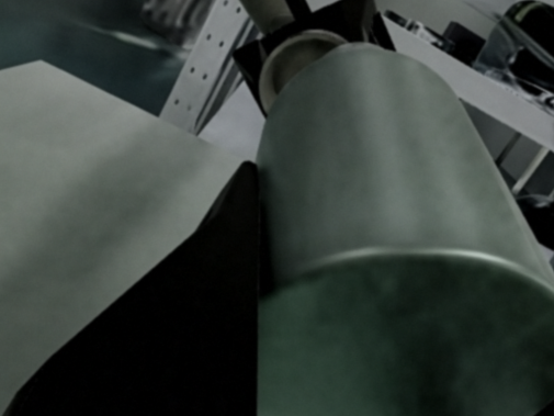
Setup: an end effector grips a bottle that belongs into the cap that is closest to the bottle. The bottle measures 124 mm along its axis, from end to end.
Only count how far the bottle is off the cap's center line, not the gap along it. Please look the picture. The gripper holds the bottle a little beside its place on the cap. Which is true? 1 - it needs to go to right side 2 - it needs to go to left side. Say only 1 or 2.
2

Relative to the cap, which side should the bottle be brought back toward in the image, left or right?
Left

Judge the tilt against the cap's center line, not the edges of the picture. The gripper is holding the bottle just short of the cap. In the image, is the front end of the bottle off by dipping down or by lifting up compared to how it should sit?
up

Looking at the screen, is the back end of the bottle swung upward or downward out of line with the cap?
downward

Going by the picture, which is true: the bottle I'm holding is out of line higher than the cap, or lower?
higher

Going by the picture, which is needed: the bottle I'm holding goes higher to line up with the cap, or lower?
lower
